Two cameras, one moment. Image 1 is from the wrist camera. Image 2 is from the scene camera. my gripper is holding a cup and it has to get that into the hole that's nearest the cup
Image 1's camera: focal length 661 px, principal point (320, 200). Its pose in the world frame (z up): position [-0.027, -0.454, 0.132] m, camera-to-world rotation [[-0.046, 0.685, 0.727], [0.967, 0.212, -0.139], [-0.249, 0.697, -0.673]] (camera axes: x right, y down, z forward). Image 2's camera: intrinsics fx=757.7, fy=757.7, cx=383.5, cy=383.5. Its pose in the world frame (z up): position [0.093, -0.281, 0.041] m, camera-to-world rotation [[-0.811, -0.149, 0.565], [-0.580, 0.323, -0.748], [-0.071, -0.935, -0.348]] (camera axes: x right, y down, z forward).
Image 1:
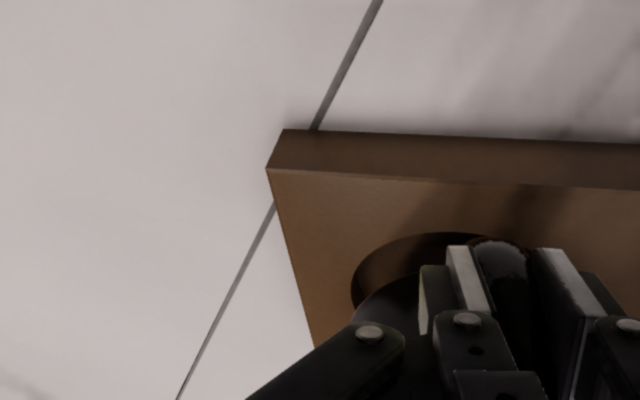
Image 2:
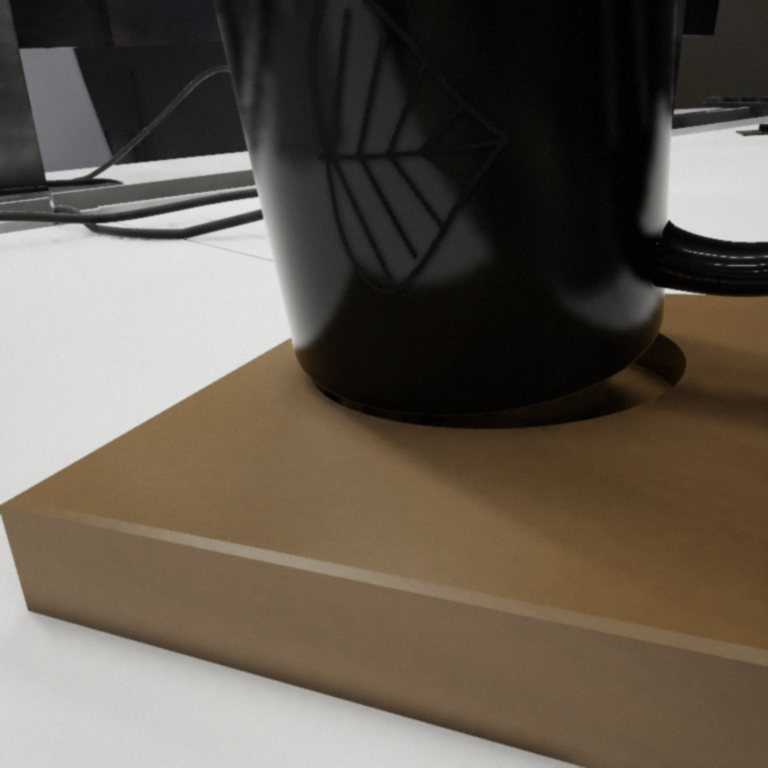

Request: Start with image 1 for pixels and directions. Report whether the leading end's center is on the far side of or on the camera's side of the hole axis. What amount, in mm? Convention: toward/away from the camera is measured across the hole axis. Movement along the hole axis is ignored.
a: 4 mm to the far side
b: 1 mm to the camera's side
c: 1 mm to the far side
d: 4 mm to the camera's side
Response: a
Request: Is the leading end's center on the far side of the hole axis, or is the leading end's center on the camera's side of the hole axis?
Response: far side
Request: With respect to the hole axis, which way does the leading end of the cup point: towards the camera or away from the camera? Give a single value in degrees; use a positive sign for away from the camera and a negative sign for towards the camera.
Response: 1
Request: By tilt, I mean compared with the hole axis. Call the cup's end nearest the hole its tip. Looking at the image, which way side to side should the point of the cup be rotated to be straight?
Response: Right
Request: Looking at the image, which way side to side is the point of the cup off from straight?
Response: Left
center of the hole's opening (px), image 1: (463, 310)
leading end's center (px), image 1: (461, 336)
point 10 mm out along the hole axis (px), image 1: (460, 333)
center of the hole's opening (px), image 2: (491, 354)
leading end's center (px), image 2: (472, 320)
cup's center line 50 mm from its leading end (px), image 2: (449, 91)
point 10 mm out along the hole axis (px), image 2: (490, 312)
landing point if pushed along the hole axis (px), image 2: (473, 353)
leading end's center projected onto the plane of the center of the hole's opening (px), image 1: (463, 317)
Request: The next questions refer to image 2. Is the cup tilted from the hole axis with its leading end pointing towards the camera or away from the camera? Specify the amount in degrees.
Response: away, 10°
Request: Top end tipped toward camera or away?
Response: toward
